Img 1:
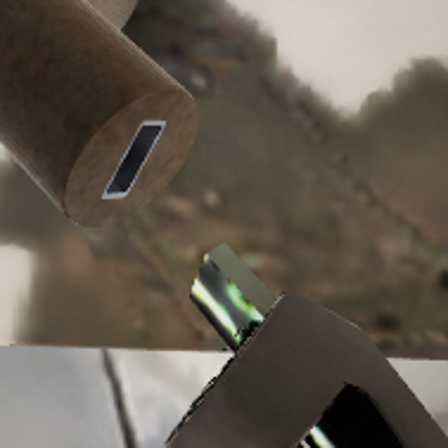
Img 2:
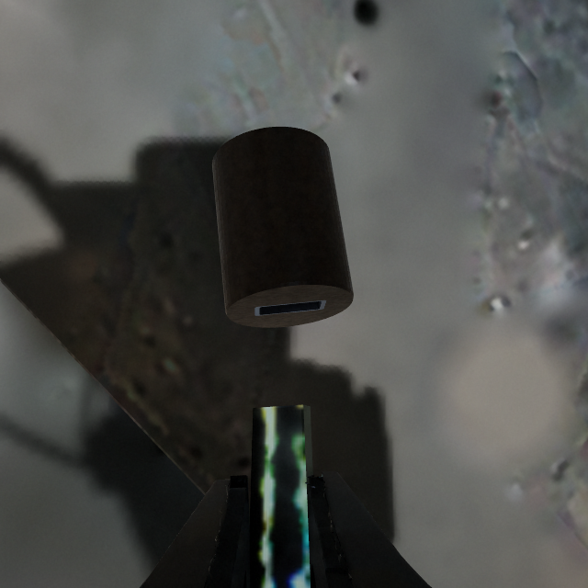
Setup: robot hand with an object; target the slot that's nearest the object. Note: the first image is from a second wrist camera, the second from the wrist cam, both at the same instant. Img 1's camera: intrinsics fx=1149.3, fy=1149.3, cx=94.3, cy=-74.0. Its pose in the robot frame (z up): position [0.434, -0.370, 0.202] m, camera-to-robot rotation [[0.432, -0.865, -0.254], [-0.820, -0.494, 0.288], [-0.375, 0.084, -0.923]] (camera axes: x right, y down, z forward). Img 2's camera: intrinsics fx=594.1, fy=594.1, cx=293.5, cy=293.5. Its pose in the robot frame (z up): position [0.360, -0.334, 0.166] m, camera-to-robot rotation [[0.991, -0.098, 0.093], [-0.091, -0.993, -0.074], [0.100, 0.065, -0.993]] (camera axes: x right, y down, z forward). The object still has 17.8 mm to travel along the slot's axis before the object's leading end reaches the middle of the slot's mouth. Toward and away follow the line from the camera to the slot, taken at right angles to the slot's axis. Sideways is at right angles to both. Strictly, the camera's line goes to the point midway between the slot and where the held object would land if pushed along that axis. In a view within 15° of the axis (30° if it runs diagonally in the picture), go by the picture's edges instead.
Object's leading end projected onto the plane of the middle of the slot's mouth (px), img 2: (270, 309)
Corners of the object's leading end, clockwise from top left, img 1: (204, 254), (226, 241), (208, 284), (187, 297)
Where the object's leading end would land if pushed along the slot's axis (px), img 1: (121, 181)
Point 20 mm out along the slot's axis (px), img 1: (232, 257)
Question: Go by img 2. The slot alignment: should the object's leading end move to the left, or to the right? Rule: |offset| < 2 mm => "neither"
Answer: Right
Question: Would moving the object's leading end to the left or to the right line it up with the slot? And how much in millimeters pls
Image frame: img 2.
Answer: Right, 3.7 mm
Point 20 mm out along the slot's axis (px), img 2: (304, 417)
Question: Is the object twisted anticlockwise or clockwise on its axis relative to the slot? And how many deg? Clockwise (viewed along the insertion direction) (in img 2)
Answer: Anticlockwise, 26°
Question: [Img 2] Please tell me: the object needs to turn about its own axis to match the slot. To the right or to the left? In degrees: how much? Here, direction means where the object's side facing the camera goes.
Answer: Right, 26°
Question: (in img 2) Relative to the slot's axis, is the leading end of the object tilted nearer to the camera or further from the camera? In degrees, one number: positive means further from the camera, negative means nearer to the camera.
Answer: -3
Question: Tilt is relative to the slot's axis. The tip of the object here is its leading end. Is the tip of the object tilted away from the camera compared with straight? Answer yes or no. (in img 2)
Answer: no
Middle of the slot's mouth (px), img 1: (134, 159)
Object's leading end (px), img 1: (206, 269)
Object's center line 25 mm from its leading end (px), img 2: (282, 563)
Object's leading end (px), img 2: (281, 406)
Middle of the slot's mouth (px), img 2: (290, 308)
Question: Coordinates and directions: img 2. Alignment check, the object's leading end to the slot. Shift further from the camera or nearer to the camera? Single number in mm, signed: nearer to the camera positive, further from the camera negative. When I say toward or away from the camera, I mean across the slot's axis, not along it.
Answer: -0.5
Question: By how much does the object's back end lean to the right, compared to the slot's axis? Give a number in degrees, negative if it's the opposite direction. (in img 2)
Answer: -6
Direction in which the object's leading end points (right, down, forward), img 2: [-0.01, -0.96, 0.29]
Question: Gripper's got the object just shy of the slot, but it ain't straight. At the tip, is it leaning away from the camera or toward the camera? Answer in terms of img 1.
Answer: Toward
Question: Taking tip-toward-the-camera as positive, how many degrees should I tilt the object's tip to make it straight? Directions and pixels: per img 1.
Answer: -6 degrees
